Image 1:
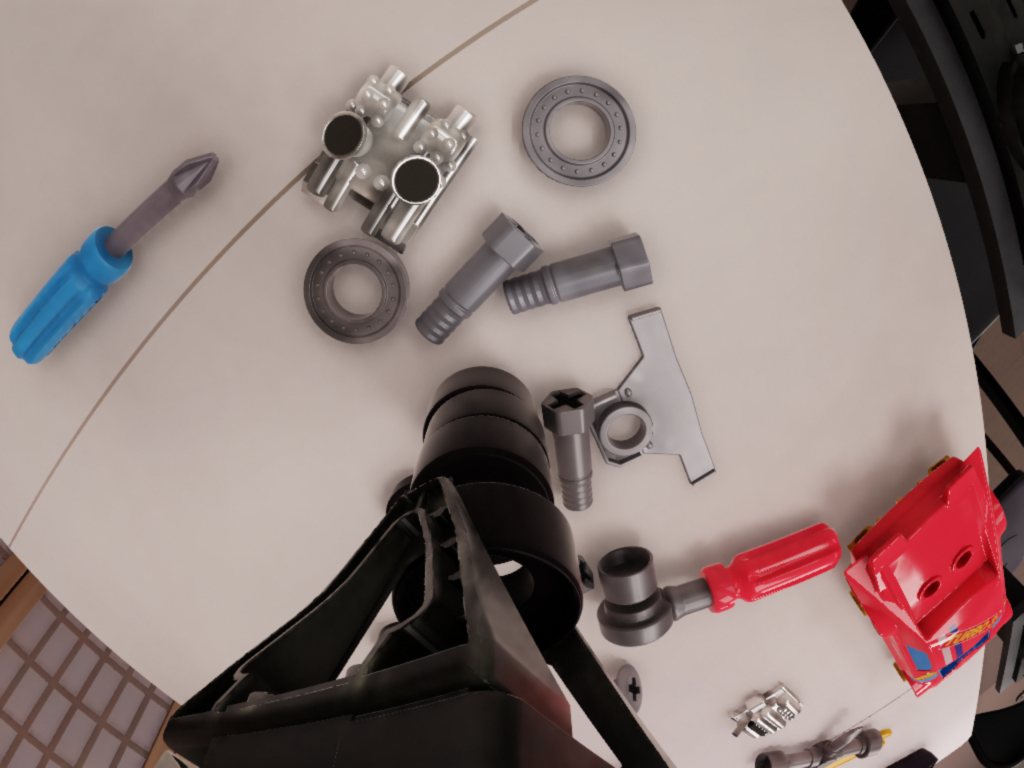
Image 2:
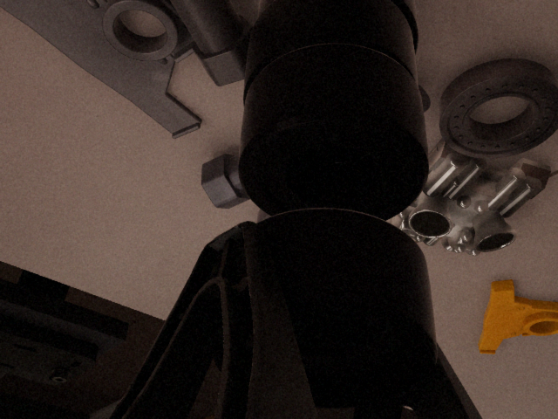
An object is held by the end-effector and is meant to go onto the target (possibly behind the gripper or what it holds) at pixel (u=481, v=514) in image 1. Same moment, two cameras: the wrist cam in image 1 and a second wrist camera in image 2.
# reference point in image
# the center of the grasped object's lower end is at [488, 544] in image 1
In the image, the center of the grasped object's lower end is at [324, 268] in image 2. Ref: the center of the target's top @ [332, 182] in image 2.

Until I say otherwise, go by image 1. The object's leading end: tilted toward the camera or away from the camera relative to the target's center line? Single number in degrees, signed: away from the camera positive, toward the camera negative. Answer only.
-4.8
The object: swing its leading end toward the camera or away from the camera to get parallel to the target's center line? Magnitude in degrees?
4.8 degrees away
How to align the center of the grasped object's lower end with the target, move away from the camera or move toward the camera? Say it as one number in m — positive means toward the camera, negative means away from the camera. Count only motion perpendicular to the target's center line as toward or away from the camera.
-0.0047
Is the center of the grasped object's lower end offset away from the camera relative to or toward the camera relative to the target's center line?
toward
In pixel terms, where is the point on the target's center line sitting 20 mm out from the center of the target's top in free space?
[479, 557]
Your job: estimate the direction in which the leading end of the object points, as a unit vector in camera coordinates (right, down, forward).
[-0.02, -0.45, 0.89]
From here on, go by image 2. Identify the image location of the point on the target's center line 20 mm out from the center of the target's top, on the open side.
[332, 255]
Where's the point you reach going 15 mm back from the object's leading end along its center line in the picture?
[323, 327]
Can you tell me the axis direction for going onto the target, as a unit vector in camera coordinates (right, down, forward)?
[0.05, -0.82, 0.58]
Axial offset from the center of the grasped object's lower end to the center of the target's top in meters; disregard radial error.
0.0203 m
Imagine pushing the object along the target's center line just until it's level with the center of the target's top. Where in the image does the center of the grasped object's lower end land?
[324, 195]
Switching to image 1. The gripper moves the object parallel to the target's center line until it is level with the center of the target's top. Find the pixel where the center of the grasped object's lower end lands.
[489, 501]
